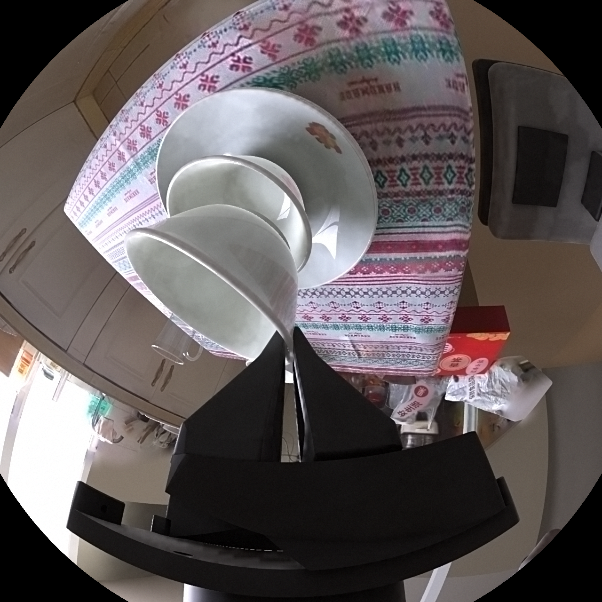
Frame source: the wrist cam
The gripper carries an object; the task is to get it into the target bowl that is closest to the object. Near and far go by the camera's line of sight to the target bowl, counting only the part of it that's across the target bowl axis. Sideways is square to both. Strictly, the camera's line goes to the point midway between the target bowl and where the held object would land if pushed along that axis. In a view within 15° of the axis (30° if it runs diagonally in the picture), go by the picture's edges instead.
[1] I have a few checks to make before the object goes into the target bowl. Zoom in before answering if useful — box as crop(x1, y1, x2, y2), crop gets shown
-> crop(100, 90, 400, 390)
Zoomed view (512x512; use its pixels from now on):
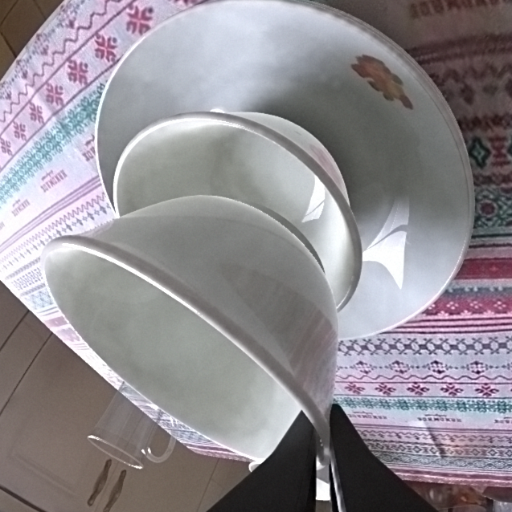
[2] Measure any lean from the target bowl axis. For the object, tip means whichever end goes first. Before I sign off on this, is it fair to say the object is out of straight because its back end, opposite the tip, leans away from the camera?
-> Yes
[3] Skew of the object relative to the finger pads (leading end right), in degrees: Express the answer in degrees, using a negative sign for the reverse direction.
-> 26
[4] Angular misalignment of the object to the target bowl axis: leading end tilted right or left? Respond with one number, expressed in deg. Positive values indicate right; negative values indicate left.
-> 7
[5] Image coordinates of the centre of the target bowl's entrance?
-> (223, 242)
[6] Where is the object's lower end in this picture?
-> (259, 260)
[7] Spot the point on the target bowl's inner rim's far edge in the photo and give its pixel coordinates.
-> (190, 303)
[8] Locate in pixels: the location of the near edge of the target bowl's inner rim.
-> (282, 147)
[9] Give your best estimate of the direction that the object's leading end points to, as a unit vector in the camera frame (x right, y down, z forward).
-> [0.41, -0.77, 0.49]
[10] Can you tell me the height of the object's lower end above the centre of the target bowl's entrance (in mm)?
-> 7.1
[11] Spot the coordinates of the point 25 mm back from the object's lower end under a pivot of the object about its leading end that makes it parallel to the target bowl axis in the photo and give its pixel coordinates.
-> (230, 310)
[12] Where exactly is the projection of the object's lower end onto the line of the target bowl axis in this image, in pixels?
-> (215, 254)
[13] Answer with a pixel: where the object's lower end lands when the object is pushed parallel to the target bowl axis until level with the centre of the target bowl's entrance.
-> (266, 248)
